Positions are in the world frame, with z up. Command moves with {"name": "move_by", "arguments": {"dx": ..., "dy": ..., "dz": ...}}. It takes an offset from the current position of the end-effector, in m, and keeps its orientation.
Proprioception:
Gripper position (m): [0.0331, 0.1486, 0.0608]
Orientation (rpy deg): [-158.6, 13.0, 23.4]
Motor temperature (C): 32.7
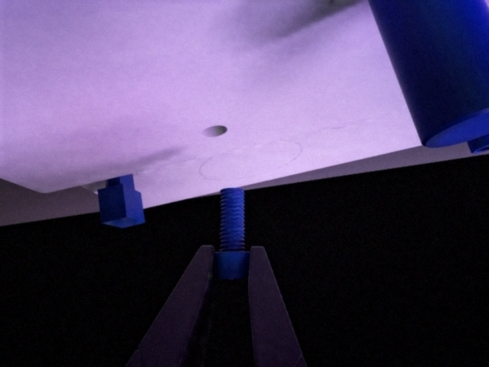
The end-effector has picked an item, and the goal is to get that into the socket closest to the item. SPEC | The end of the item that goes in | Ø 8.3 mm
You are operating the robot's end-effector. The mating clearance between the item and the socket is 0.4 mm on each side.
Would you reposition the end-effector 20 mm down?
{"name": "move_by", "arguments": {"dx": 0.0000, "dy": 0.0000, "dz": -0.0200}}
